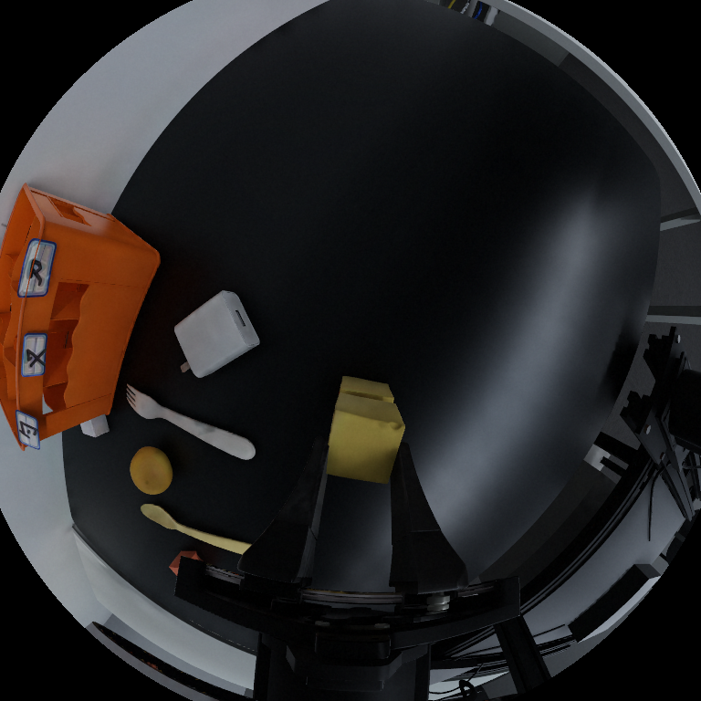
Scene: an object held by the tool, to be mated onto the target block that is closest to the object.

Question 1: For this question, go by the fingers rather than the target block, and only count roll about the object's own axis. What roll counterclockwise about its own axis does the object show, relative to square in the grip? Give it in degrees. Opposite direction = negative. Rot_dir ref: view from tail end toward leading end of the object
-7
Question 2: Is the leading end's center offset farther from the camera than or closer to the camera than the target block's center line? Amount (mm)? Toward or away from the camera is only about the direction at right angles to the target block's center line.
0.3 mm farther
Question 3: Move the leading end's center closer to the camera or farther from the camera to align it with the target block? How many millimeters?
0.3 mm closer
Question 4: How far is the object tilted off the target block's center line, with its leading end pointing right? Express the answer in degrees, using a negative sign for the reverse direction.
0
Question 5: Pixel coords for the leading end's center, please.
(362, 424)
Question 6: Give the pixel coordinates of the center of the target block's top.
(361, 419)
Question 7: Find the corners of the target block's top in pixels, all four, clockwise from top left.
(339, 388), (395, 398), (382, 447), (330, 438)
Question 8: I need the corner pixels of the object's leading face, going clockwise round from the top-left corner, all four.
(339, 392), (396, 402), (383, 454), (329, 444)
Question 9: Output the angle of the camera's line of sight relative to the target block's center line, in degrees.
21
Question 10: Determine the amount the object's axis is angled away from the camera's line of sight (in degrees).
22
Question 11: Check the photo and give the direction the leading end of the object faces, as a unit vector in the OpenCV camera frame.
[0.04, -0.10, 0.99]
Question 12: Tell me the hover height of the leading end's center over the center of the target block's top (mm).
8.1
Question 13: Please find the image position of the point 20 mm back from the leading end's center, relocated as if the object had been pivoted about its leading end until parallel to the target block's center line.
(362, 439)
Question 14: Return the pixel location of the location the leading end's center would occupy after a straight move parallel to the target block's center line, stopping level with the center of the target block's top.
(362, 420)
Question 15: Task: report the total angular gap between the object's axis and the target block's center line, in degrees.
0
